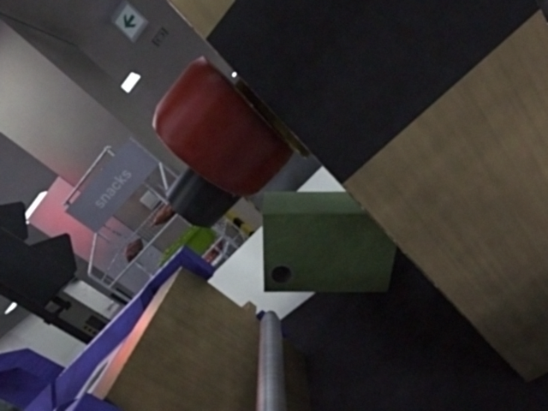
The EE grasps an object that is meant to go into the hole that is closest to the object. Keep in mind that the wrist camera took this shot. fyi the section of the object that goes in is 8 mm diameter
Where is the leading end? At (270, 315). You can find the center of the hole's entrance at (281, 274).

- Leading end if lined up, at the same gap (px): (283, 305)
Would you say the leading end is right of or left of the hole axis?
Left
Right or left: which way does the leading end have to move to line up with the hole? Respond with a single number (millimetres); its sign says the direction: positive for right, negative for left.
5.2
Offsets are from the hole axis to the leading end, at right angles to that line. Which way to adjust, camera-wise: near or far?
Near.
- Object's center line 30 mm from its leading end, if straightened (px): (269, 393)
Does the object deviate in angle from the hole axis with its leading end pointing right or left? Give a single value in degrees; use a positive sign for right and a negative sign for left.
-1
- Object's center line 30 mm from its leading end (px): (271, 381)
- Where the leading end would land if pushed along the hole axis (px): (270, 283)
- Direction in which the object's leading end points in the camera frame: [-0.02, -0.21, 0.98]
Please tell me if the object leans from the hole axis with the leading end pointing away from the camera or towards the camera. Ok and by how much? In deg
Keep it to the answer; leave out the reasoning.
Away, 9°
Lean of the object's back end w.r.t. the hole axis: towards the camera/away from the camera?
Towards
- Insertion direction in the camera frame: [-0.01, -0.35, 0.94]
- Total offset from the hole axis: 7.2 mm
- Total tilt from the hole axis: 9°
